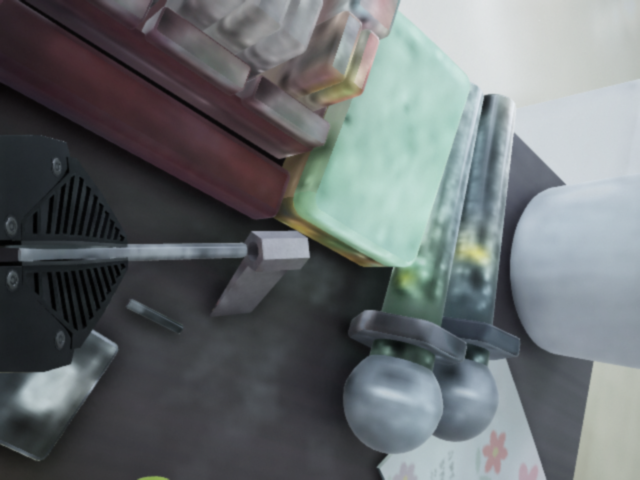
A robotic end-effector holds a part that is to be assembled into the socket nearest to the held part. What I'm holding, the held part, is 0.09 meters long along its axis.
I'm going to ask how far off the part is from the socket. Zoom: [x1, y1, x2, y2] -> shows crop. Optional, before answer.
[170, 200, 280, 310]
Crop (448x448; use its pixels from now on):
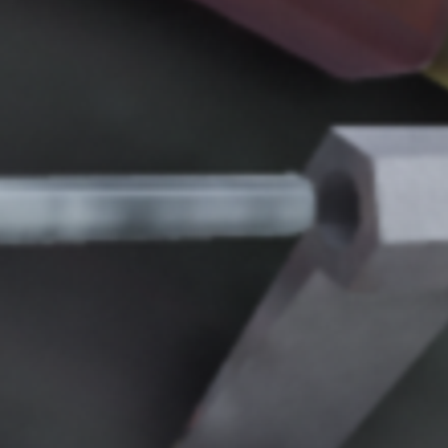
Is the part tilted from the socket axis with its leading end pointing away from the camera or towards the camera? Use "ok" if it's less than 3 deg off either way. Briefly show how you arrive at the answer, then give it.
If it were straight, the part would be seen about 59° from end-on
It's seen about 58° from end-on
Its tail end leans 59 - 58 = 1° towards the camera, so its leading end points away from the camera
Final answer: ok
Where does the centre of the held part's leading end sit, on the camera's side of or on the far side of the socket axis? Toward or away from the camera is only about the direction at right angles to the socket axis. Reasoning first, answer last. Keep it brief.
Leading end at (302, 204), socket at (338, 209)
Gap along the axis ≈ 2.6 mm
Pushed straight in, it lands at (322, 203)
Its miss has a component of 15.3 px away from the camera
Scale that way ≈ 4.87 px/mm
Offset = 15.3 / 4.87 = 3.1 mm
Final answer: Far side
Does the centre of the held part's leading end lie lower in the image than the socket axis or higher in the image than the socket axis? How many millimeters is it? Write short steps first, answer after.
Leading end at (302, 204), socket at (338, 209)
Gap along the axis ≈ 2.6 mm
Pushed straight in, it lands at (322, 203)
Its miss has a component of 6.7 px up in the image
Scale that way ≈ 9.14 px/mm
Offset = 6.7 / 9.14 = 0.7 mm
Final answer: Higher, 0.7 mm
